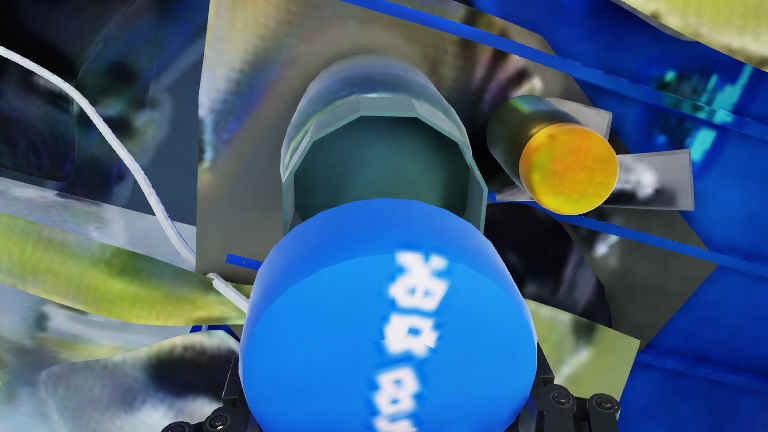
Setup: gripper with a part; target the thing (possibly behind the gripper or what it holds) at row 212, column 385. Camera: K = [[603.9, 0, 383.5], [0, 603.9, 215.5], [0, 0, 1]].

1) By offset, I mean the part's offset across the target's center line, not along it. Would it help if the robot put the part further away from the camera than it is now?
No
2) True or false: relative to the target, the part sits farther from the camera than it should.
True
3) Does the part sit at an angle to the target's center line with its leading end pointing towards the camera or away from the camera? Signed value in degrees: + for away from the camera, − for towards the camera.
-6
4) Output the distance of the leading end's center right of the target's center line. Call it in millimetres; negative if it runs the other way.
-4.3
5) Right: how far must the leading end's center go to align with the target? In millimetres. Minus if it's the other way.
4.3
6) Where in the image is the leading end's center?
[382, 314]
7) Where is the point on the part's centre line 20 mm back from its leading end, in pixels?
[387, 361]
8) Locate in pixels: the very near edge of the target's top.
[373, 109]
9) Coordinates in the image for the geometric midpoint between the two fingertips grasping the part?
[386, 361]
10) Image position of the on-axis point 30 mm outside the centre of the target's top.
[390, 251]
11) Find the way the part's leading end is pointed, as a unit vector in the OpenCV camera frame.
[-0.06, -0.45, 0.89]
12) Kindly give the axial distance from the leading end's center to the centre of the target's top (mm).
32.1
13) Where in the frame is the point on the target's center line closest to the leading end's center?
[391, 254]
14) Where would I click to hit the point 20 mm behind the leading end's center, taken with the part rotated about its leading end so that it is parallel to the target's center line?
[386, 355]
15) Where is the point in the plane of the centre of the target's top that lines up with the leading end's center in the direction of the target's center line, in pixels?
[377, 265]
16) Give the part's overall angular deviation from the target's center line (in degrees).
6
